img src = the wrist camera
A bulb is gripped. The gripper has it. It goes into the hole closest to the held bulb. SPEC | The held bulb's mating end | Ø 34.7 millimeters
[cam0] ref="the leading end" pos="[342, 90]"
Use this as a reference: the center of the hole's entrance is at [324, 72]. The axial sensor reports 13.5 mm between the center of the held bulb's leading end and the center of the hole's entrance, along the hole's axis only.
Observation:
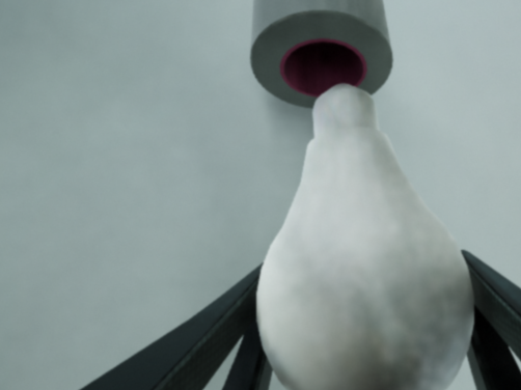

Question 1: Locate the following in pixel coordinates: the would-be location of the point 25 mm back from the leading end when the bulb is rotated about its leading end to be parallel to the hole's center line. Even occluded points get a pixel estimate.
[347, 144]

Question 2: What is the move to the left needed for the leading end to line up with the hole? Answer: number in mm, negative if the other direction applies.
7.2

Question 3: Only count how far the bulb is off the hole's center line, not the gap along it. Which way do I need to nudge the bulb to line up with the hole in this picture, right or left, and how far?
Left, 7.2 mm

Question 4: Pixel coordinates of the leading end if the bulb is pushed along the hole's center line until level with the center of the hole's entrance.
[340, 65]

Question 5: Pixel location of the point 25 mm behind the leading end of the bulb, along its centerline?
[348, 144]

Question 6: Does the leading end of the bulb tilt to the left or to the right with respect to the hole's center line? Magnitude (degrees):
1° left

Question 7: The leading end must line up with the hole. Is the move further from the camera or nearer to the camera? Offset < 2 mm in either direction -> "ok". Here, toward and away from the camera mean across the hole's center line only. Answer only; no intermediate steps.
further

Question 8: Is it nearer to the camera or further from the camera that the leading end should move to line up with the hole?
further

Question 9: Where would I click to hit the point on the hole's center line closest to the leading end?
[326, 97]

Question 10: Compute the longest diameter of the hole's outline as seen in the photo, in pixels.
80

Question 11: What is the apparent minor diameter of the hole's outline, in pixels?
54
